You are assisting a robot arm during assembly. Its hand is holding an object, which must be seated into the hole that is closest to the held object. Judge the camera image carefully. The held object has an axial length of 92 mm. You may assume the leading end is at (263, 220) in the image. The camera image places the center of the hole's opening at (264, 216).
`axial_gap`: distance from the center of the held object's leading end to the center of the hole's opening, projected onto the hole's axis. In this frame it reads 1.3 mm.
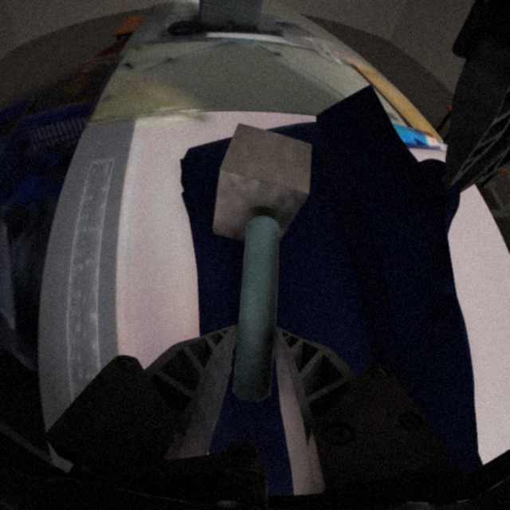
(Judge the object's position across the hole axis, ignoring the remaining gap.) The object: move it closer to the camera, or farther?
Closer

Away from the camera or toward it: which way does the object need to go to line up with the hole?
toward

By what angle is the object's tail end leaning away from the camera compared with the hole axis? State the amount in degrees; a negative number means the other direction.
+6

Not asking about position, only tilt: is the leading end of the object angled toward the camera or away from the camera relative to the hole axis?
Toward

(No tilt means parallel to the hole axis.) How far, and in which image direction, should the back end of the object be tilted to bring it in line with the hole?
7° to the left

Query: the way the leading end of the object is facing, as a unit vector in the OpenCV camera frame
[0.07, -0.94, 0.34]

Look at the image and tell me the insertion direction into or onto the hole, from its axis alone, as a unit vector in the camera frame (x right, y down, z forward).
[0.18, -0.88, 0.45]

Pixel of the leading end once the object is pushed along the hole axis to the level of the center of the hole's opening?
(263, 218)

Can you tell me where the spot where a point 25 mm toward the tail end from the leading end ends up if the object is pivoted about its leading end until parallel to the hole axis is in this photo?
(255, 261)
